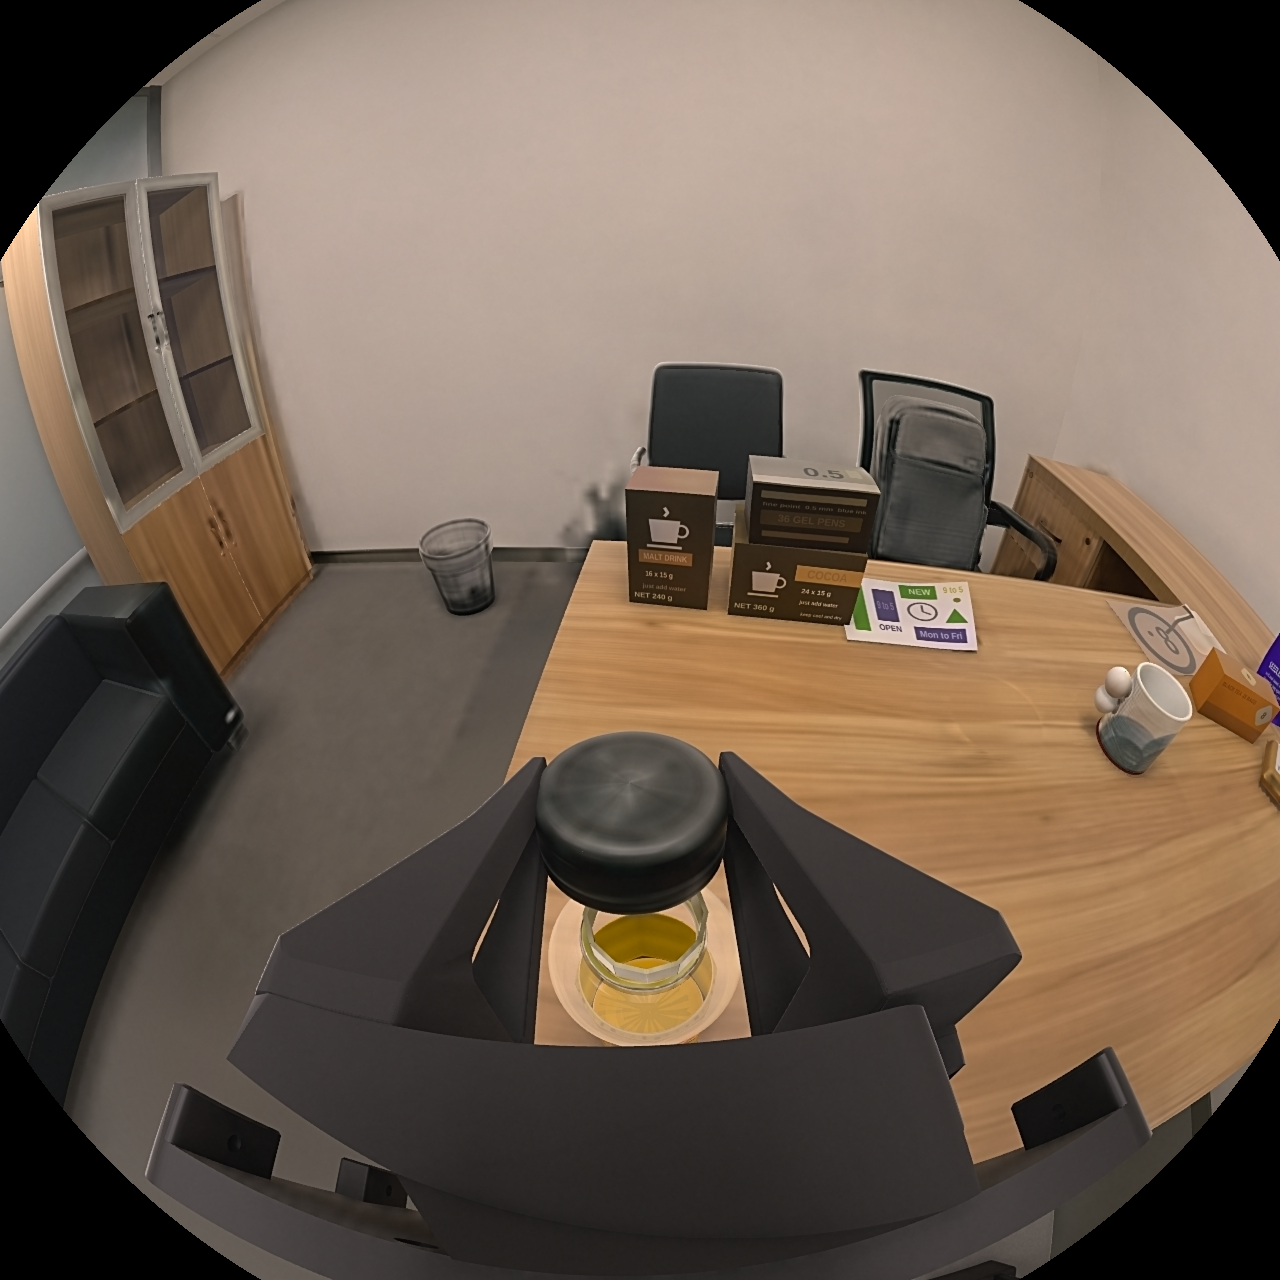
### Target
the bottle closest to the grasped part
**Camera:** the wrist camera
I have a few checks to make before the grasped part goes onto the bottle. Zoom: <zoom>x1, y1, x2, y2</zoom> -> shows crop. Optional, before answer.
<zoom>480, 670, 800, 990</zoom>
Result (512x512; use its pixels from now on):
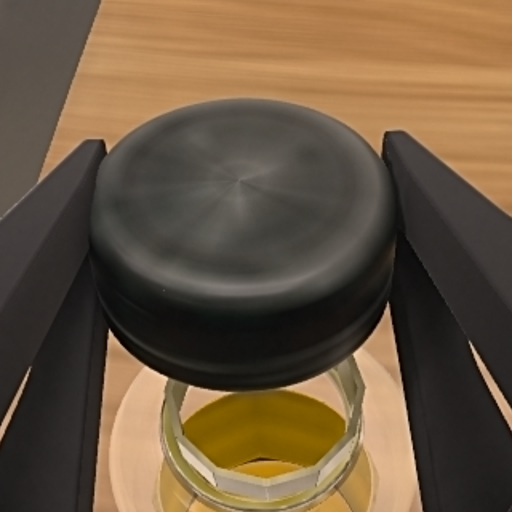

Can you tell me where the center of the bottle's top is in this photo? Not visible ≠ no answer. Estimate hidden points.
(264, 391)

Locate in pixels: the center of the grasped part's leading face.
(243, 272)

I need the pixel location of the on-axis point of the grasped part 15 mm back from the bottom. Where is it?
(239, 198)

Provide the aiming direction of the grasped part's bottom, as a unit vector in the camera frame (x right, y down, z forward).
[0.02, 0.89, 0.45]

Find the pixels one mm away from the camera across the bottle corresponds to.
5.1

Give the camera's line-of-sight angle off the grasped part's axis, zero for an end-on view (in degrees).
41 deg

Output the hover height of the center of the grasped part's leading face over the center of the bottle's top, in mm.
38.7 mm

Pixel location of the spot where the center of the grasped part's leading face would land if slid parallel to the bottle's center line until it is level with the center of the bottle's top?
(250, 364)

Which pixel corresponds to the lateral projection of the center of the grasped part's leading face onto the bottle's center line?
(262, 306)

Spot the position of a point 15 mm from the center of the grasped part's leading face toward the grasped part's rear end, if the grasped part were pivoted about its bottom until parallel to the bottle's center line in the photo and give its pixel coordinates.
(239, 220)

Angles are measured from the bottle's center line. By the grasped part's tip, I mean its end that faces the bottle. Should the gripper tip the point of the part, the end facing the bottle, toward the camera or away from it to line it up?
Away from it

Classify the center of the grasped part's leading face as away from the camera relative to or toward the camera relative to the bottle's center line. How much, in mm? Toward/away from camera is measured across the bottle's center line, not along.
away, 5.4 mm
